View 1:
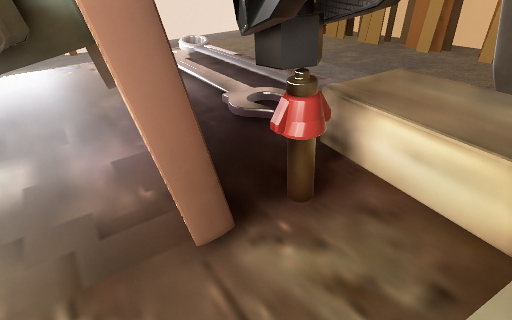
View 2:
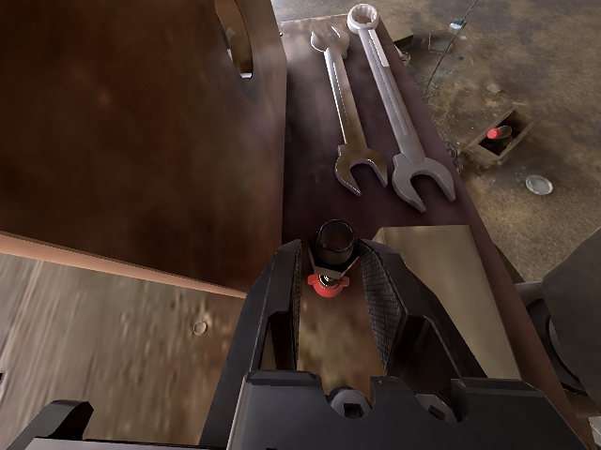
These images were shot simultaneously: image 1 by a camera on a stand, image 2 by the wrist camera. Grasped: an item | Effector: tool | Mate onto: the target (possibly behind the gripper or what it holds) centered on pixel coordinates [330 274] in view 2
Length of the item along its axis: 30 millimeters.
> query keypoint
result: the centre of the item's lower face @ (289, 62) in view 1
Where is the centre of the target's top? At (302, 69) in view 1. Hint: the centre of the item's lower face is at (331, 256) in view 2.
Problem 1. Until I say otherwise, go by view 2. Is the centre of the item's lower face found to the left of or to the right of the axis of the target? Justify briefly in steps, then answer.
Leading end at (331, 256), target at (330, 274)
Gap along the axis ≈ 0.6 mm
Pushed straight on, it lands at (330, 256)
Its miss has a component of 1.9 px right
Scale that way ≈ 1.93 px/mm
Offset = 1.9 / 1.93 = 1.0 mm
Answer: right

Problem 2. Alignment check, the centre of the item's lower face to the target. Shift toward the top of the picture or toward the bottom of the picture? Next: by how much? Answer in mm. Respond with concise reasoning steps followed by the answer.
Leading end at (331, 256), target at (330, 274)
Gap along the axis ≈ 0.6 mm
Pushed straight on, it lands at (330, 256)
Its miss has a component of 18.0 px toward the top of the picture
Scale that way ≈ 1.91 px/mm
Offset = 18.0 / 1.91 = 9.4 mm
Answer: 9.4 mm down
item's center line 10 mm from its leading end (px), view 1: (289, 32)
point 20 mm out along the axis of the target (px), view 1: (303, 4)
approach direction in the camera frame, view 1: [0.06, 0.86, 0.51]
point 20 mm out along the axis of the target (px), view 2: (332, 266)
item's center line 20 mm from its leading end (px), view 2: (334, 243)
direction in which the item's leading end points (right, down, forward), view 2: [0.04, 0.42, 0.91]
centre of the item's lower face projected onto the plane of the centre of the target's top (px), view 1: (289, 63)

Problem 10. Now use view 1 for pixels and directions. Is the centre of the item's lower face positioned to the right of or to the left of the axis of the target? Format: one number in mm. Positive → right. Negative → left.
-4.4

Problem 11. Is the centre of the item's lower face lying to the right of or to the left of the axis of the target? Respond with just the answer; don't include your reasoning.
left
